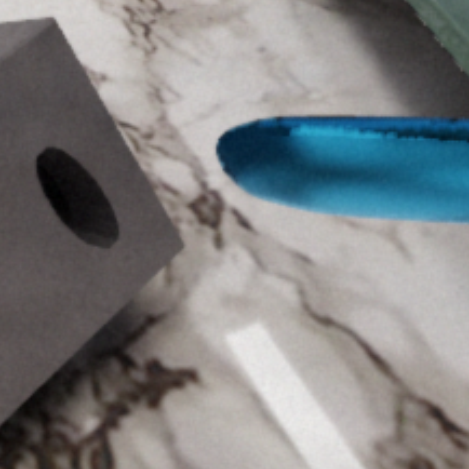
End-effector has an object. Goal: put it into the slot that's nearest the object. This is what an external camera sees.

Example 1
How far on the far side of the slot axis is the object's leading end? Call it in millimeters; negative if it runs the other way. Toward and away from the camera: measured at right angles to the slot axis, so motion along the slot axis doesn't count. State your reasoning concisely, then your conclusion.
Leading end at (225, 163), slot at (78, 199)
Gap along the axis ≈ 15.0 mm
Pushed straight in, it lands at (141, 154)
Its miss has a component of 55.7 px away from the camera
Scale that way ≈ 7.21 px/mm
Offset = 55.7 / 7.21 = 7.7 mm
Final answer: 7.7

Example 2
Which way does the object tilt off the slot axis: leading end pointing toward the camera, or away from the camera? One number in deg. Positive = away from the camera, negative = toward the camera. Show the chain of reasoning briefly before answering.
If it were straight, the object would be seen about 41° from end-on
It's seen about 41° from end-on
Its back end leans 41 - 41 = 0°
Final answer: 0
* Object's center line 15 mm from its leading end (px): (334, 174)
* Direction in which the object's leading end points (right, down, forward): [-0.55, -0.06, 0.83]
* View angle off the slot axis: 32°
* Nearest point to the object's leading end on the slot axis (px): (157, 215)
